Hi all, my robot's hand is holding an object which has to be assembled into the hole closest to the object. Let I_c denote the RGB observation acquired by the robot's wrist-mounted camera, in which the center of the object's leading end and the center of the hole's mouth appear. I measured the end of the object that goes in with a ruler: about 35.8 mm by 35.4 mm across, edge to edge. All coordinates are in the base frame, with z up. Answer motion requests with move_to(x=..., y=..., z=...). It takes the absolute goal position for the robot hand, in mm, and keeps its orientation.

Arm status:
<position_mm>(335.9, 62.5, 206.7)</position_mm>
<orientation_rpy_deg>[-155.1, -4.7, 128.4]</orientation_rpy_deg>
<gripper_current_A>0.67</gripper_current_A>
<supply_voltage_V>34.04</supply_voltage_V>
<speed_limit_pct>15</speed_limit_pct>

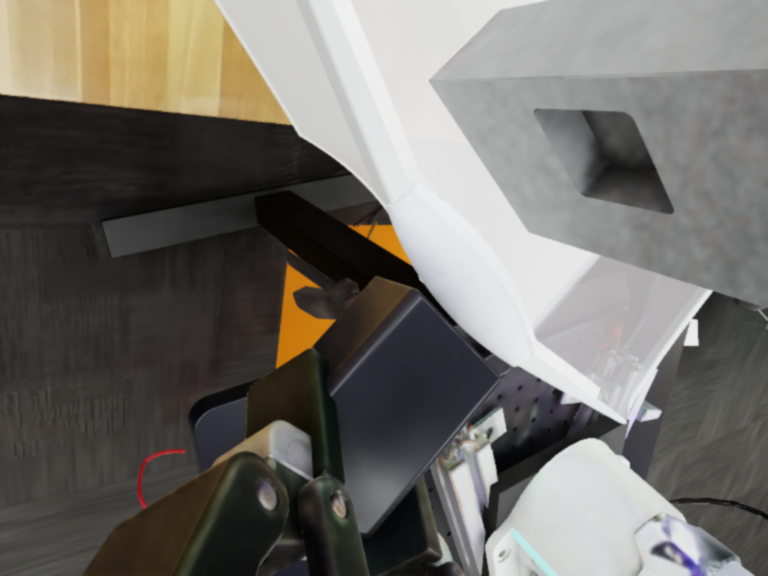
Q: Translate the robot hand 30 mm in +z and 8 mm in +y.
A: move_to(x=335.9, y=70.5, z=236.7)

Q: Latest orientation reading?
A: [-155.1, -4.7, 128.4]
